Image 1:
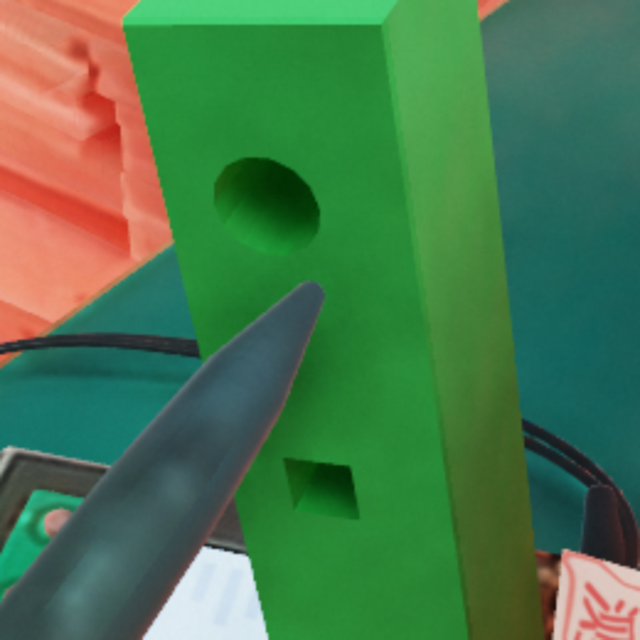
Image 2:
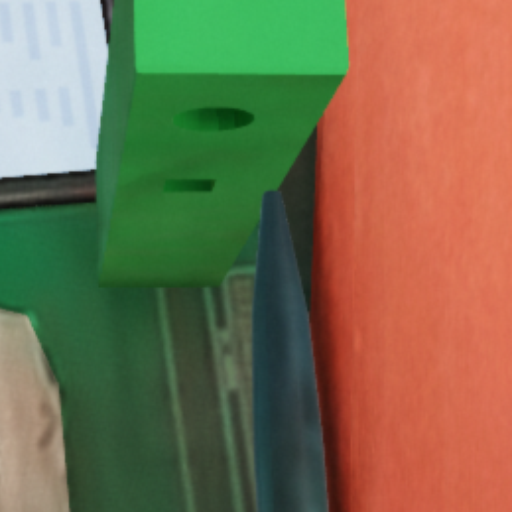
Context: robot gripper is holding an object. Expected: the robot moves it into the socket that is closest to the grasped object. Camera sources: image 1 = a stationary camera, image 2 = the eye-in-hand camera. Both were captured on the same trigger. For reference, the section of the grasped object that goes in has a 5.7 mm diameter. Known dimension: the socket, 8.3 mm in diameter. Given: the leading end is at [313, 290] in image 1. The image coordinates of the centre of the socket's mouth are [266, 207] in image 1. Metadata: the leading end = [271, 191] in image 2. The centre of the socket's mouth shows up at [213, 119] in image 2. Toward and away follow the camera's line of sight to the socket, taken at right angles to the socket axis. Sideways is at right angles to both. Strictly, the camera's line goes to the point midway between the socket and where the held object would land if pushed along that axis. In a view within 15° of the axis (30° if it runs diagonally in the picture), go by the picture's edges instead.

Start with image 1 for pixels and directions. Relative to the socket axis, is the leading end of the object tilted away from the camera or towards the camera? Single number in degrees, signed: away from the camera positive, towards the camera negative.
5
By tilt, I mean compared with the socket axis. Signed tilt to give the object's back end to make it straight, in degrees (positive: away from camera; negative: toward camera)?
+5°
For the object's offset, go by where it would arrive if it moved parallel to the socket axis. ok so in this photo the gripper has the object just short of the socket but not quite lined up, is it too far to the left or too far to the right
too far to the right
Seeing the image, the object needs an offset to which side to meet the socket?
The left
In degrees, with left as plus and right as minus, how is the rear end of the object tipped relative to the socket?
+3°
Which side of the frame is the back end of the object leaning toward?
Left
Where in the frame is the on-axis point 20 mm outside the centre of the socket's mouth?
[149, 377]
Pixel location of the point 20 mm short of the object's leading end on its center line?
[190, 459]
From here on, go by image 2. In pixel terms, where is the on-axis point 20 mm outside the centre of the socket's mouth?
[220, 320]
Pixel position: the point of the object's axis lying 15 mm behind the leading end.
[281, 337]
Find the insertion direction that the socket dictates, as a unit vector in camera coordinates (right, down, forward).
[-0.05, -0.97, 0.23]
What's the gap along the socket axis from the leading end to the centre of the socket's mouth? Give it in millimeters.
6.9 mm
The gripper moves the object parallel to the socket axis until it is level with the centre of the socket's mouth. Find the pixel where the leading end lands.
[268, 125]
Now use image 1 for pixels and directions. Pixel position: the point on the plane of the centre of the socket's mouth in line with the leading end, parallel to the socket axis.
[346, 235]
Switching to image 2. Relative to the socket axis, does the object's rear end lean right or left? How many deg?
1 degree right
